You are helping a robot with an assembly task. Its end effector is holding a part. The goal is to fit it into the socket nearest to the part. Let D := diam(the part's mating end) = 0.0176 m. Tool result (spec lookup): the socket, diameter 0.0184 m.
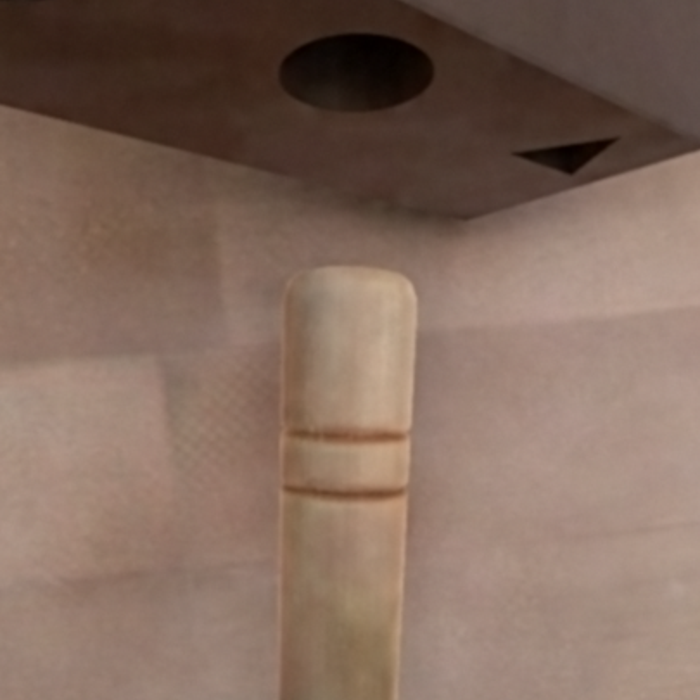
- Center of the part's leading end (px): [349, 270]
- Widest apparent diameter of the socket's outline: 157 px
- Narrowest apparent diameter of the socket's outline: 79 px
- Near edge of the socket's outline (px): [356, 32]
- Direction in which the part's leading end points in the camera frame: [0.02, -0.98, -0.19]
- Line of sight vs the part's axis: 83°
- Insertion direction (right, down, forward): [0.01, -0.99, -0.11]
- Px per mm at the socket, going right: 8.5
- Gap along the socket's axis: 2.1 cm
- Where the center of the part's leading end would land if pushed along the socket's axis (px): [352, 95]
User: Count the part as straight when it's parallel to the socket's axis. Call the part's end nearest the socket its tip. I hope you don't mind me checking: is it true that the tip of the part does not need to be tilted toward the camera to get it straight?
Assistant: Yes
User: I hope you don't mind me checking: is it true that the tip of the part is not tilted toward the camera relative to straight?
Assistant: No
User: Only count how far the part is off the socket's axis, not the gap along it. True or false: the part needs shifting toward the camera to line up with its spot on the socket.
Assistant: True
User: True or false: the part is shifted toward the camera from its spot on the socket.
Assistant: False
